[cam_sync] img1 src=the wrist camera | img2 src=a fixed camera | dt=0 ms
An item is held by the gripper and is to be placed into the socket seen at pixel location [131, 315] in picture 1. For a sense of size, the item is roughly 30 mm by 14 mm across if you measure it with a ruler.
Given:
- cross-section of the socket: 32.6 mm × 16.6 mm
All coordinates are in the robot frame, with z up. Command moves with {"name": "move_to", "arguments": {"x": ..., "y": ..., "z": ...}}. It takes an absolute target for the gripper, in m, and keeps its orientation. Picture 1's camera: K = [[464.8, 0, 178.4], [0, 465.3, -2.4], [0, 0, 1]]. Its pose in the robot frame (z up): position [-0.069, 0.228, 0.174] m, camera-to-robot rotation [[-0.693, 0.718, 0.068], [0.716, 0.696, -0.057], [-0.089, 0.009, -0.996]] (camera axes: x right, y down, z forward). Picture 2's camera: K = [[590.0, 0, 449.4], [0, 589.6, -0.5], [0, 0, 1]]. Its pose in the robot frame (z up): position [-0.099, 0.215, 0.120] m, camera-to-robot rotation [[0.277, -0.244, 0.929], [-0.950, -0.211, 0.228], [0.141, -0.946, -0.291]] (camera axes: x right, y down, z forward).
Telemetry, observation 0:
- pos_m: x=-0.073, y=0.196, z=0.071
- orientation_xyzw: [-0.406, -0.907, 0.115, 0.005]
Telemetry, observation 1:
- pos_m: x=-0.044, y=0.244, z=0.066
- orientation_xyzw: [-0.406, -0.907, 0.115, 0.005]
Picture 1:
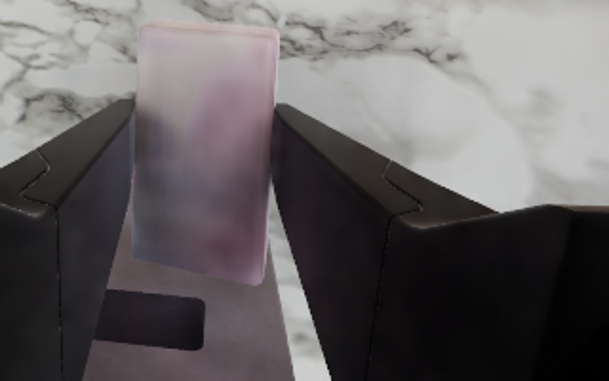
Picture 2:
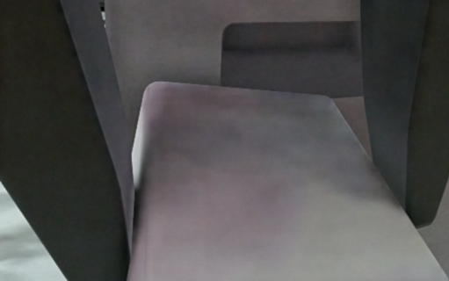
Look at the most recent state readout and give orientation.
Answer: [-0.406, -0.907, 0.115, 0.005]
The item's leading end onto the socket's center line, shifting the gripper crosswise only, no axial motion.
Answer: {"name": "move_to", "arguments": {"x": -0.034, "y": 0.233, "z": 0.071}}
